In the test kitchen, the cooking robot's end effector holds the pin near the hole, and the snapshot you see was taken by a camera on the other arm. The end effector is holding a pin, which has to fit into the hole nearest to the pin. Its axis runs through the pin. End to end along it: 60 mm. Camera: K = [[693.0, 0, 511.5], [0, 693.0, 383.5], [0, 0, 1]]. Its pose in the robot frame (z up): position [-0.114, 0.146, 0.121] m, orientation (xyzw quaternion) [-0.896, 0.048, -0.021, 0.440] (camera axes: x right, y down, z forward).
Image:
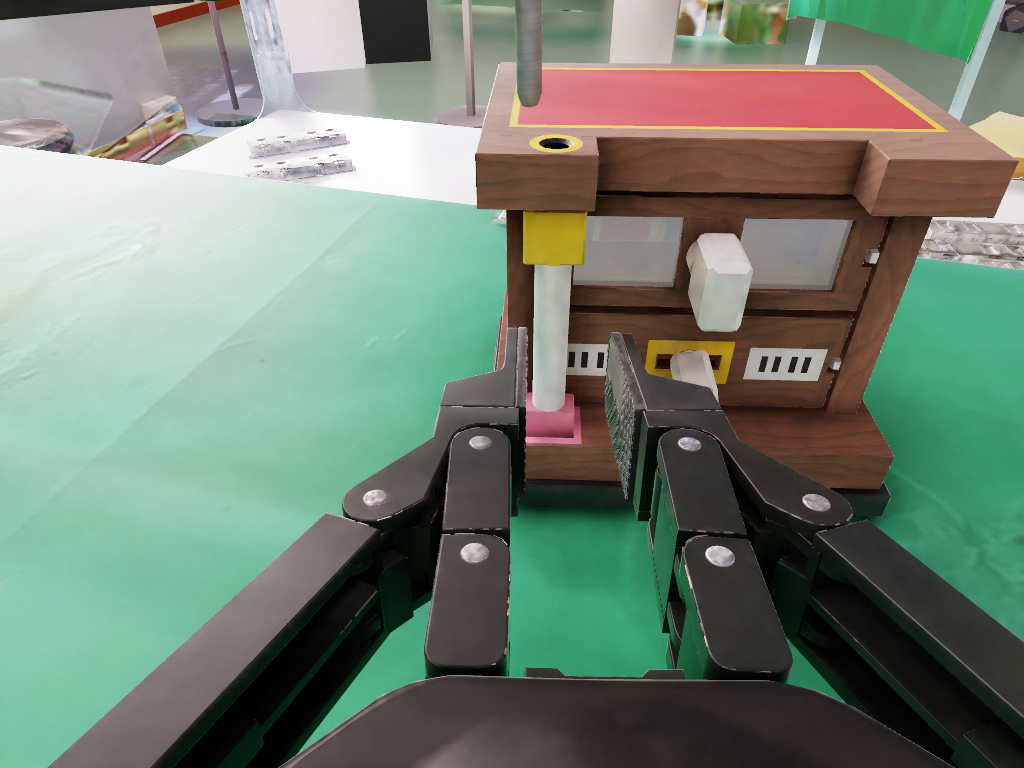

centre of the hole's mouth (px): x=556, y=143
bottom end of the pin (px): x=529, y=105
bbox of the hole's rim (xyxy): [541, 138, 571, 148]
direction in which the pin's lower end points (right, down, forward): [0.03, 0.78, 0.62]
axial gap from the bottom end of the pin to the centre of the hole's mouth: 8.1 mm
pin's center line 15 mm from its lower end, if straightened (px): x=530, y=35
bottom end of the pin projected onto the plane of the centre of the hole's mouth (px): x=529, y=139
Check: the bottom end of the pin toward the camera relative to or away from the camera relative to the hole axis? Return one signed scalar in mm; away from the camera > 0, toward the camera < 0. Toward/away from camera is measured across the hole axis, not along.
+2.4
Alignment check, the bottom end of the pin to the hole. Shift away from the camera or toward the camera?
toward
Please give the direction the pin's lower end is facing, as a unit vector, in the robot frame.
[0.02, 0.01, -1.00]
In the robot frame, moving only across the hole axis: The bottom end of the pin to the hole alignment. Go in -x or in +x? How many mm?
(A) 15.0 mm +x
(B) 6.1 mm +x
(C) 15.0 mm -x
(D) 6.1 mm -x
B
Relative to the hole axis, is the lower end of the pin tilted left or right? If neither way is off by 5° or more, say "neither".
neither
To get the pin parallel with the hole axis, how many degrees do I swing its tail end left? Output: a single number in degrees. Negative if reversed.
-1
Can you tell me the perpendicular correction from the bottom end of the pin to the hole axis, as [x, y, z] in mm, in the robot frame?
[6.1, -3.3, 0.0]
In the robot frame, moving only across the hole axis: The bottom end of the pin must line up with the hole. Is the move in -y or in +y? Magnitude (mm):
3.3 mm -y
